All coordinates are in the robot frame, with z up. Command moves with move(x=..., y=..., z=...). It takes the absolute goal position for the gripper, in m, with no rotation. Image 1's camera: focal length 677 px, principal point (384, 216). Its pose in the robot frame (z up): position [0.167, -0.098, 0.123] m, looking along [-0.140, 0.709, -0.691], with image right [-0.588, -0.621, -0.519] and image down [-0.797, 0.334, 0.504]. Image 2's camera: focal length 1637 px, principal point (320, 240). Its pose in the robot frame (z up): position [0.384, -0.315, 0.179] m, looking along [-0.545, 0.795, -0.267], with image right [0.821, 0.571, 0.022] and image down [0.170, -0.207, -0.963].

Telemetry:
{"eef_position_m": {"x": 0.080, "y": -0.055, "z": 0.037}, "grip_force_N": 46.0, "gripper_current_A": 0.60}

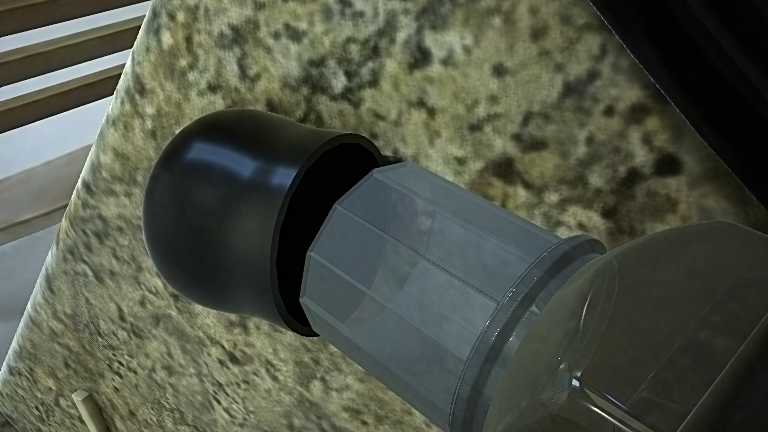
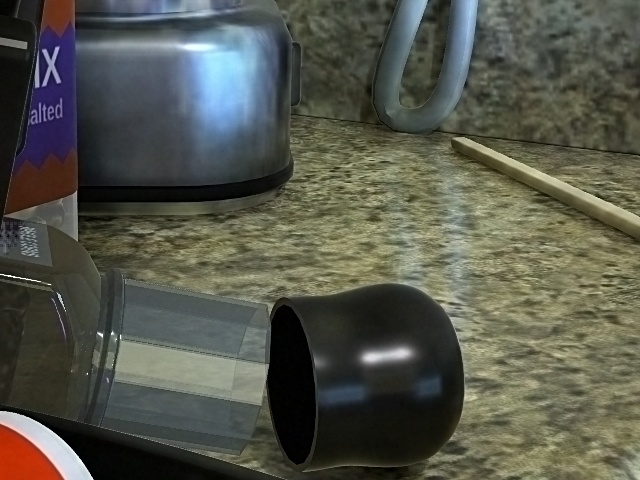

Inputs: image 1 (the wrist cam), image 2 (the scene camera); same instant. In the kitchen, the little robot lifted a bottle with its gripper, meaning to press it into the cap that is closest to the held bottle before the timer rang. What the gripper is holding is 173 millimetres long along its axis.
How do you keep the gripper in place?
move(x=0.080, y=-0.055, z=0.037)

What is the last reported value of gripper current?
0.60 A

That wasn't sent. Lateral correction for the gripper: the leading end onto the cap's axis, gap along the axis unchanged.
move(x=0.079, y=-0.054, z=0.034)
